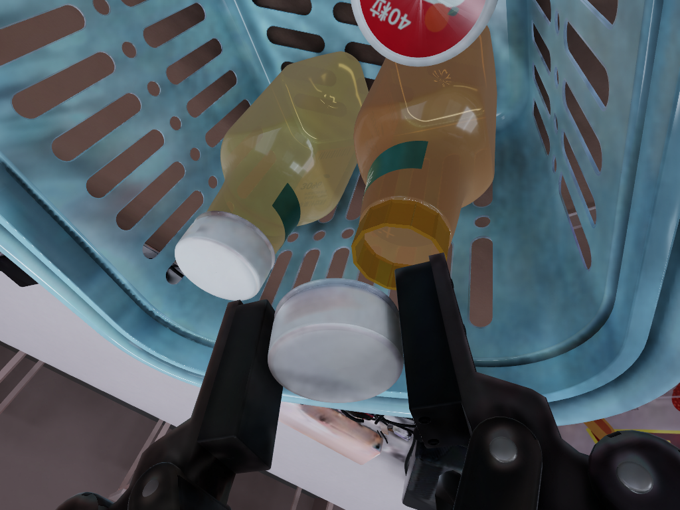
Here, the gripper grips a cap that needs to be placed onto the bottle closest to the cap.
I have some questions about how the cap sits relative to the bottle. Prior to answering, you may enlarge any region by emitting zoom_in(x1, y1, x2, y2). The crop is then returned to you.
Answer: zoom_in(220, 190, 490, 460)
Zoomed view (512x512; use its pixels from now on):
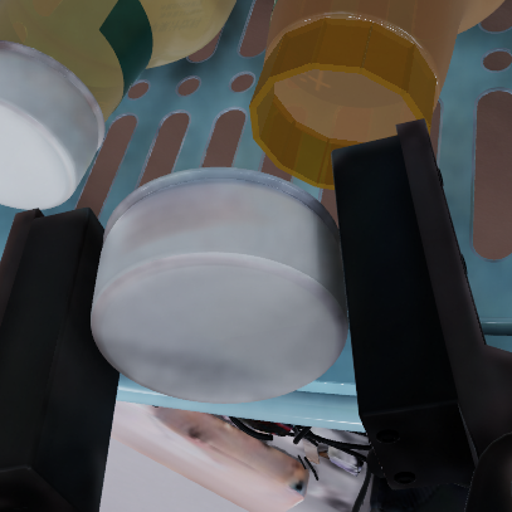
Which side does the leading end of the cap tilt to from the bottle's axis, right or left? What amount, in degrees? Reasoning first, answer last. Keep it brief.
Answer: Leading end at (222, 250)
10 mm back along its center line: (220, 300)
If it were straight, that would be at (204, 302)
The difference has a component of 14.6 px right
At about 6.44 px/mm, that's 14.6 / 6.44 = 2.3 mm
Its back end leans asin(2.3 / 10) = 13° that way, so its leading end points left
Answer: 13 deg left
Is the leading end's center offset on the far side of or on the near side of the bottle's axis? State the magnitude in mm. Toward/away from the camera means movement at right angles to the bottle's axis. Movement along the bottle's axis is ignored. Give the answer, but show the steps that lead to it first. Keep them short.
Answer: Leading end at (222, 250), bottle at (336, 133)
Gap along the axis ≈ 27.0 mm
Pushed straight on, it lands at (261, 135)
Its miss has a component of 22.9 px to the far side
Scale that way ≈ 3.67 px/mm
Offset = 22.9 / 3.67 = 6.2 mm
Answer: 6.2 mm to the far side
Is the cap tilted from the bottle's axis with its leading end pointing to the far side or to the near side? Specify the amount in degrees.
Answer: 8 deg to the far side
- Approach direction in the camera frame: [0.27, -0.70, 0.67]
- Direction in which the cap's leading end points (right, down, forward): [0.03, -0.65, 0.76]
